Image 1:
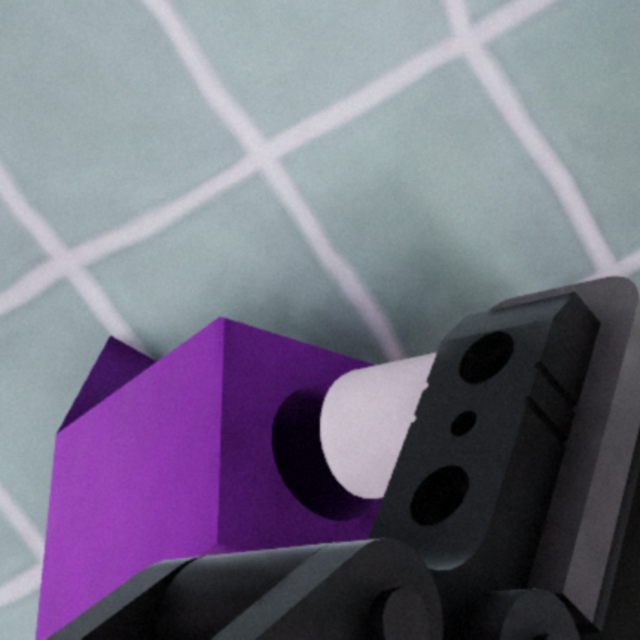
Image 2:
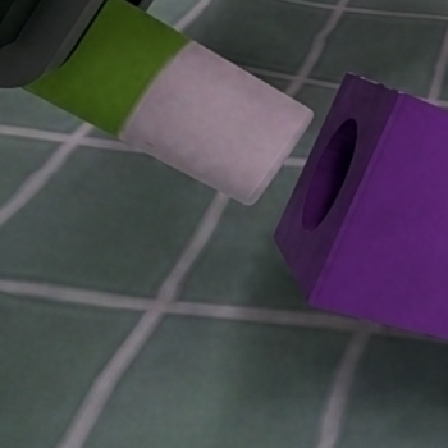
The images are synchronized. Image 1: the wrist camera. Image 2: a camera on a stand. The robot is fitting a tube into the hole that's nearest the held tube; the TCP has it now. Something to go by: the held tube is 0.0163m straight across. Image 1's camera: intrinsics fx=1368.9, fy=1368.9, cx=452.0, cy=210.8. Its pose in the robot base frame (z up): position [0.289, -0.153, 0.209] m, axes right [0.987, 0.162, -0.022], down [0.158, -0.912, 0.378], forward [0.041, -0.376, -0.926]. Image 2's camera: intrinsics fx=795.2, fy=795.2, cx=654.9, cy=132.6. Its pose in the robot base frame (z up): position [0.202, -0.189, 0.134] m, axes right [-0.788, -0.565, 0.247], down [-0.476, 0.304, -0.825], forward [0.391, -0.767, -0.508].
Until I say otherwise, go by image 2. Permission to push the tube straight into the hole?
Not yet. Tilt the tube's rear end 11 deg down in the image and 10 deg toward the camera, pivoting on its leading end. Then guide it straight in.
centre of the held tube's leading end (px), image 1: [360, 434]
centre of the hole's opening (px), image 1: [330, 452]
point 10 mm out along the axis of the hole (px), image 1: [377, 425]
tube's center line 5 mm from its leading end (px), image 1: [390, 429]
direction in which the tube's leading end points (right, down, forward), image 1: [-0.78, 0.23, 0.58]
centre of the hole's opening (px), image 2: [329, 174]
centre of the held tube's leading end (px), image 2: [284, 159]
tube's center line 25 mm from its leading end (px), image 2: [112, 63]
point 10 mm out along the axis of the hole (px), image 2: [261, 151]
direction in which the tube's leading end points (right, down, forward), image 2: [0.76, 0.53, 0.37]
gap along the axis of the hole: 7 mm
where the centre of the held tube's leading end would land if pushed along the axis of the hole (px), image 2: [329, 174]
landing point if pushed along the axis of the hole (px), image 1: [329, 451]
